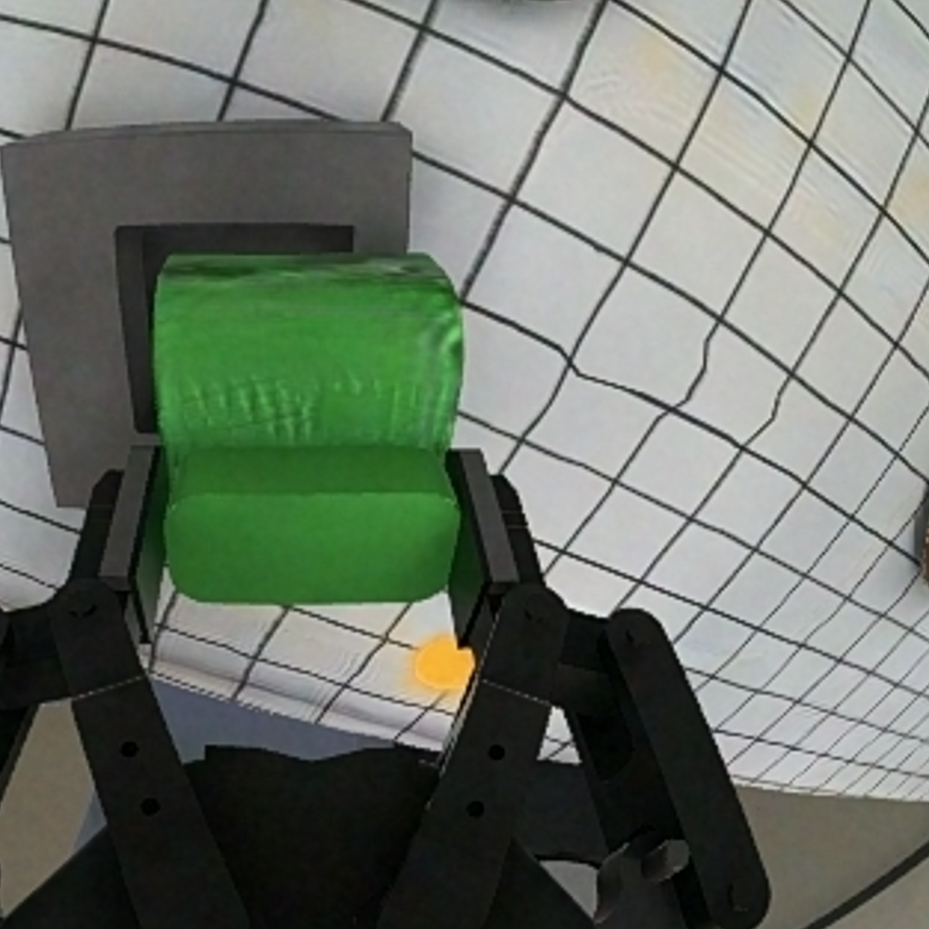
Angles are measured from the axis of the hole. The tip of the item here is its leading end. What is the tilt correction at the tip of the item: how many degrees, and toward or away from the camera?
2° toward the camera
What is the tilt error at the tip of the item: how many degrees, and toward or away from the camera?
2° away from the camera
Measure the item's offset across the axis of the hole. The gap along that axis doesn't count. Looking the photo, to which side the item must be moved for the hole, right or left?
Left
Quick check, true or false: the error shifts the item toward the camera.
True
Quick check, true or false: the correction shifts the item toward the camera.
False
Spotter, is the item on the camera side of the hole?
Yes
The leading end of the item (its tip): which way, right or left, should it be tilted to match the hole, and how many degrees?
Right, 4°
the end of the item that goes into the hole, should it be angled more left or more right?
right
